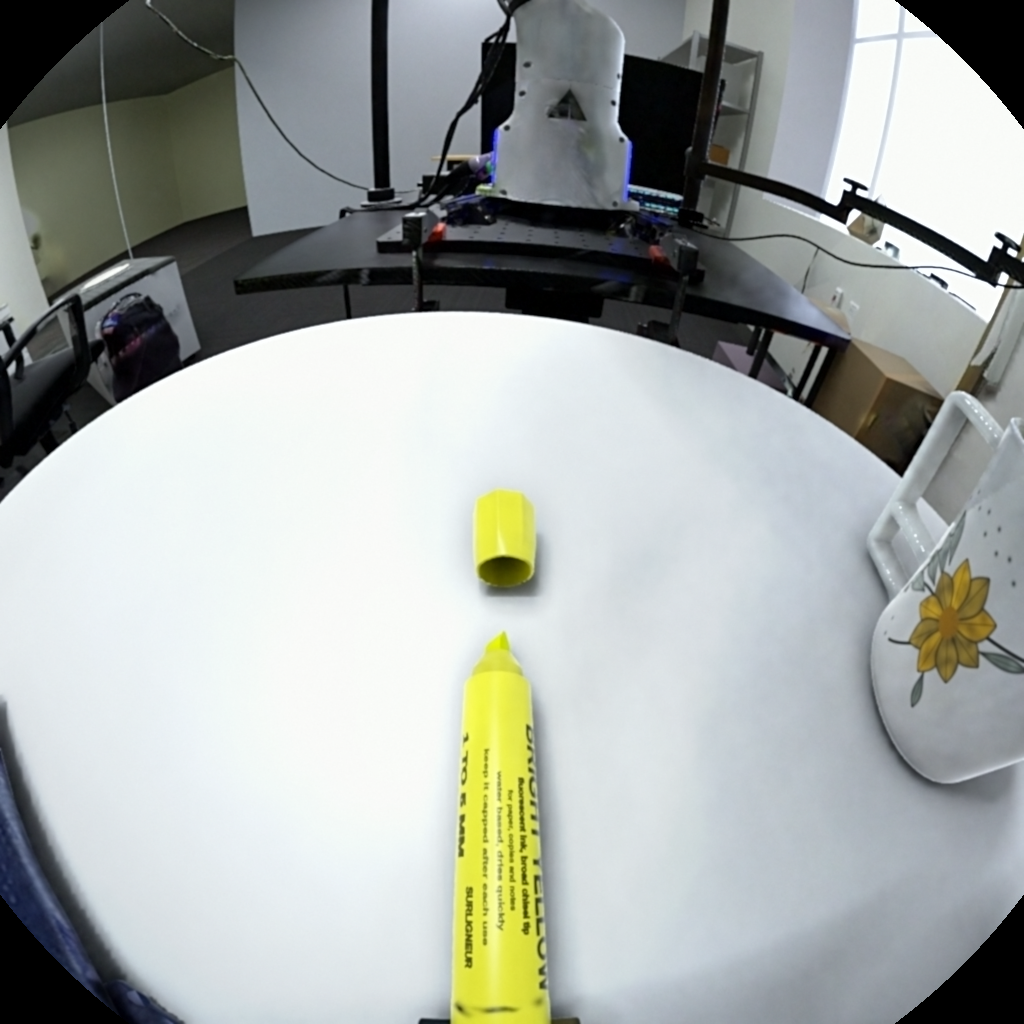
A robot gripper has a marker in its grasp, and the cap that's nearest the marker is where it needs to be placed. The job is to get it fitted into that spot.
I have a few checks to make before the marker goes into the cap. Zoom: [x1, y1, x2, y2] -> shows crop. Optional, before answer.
[390, 510, 650, 770]
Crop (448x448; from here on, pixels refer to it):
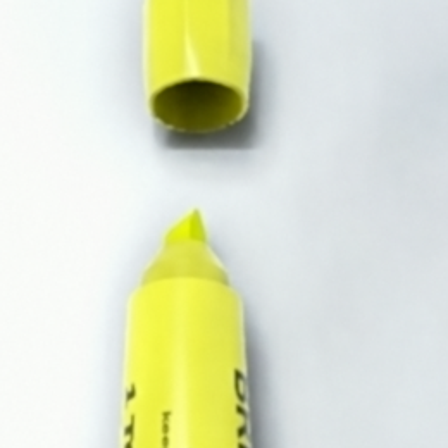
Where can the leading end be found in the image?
(187, 213)
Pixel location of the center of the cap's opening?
(197, 106)
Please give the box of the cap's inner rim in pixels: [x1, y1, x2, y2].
[152, 79, 242, 130]
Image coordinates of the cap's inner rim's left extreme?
(151, 107)
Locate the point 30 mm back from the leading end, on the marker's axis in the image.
(188, 395)
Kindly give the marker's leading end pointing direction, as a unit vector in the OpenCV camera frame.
[-0.02, -0.63, 0.78]
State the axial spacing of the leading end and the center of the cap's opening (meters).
0.0168 m
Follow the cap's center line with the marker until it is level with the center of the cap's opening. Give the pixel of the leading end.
(186, 121)
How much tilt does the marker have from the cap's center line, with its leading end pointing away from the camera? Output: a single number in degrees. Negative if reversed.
+9
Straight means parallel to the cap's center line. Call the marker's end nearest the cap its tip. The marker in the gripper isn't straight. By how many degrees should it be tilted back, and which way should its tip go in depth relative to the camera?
9°, tip toward the camera
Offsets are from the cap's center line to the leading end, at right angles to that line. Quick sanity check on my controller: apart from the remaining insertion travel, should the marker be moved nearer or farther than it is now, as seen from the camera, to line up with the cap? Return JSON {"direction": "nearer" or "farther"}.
{"direction": "nearer"}
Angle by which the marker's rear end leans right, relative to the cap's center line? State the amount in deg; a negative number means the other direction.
-1
